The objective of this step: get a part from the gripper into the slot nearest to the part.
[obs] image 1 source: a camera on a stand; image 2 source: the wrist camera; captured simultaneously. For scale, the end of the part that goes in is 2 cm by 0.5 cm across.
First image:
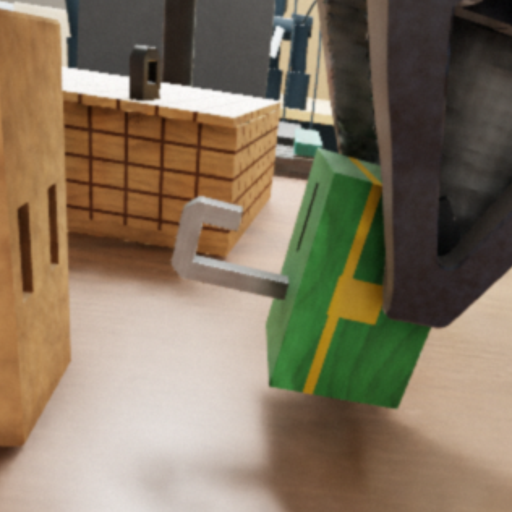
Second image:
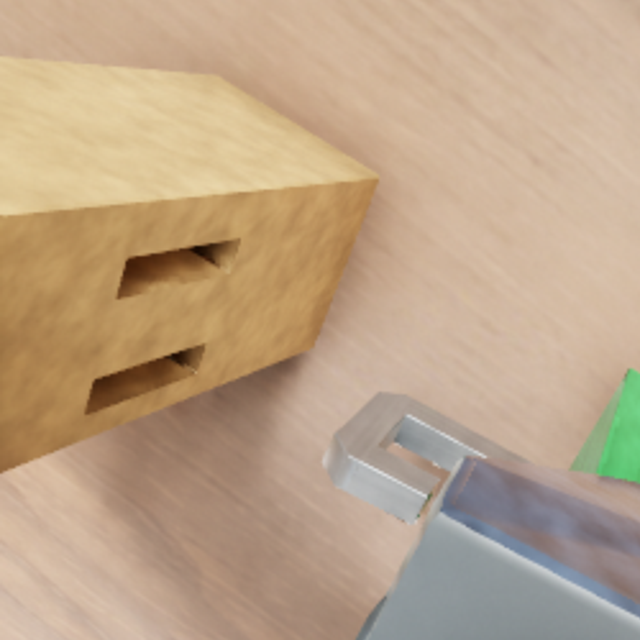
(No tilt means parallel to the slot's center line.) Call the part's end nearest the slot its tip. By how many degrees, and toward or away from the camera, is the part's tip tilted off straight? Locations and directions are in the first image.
2 degrees, toward the camera.
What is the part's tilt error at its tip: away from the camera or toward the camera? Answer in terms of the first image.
The tip is off by 2° toward the camera.
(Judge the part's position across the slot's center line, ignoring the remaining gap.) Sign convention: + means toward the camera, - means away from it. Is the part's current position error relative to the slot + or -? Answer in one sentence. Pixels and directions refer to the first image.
The error is +.
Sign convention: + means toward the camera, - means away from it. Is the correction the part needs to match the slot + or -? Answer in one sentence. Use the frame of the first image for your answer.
The correction is -.
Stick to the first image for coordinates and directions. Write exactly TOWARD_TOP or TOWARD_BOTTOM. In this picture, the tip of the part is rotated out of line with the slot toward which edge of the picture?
TOWARD_TOP
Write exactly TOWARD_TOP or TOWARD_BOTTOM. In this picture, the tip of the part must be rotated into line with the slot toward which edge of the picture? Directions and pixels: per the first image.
TOWARD_BOTTOM
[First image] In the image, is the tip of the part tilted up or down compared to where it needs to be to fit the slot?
up
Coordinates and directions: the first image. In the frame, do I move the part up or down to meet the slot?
down
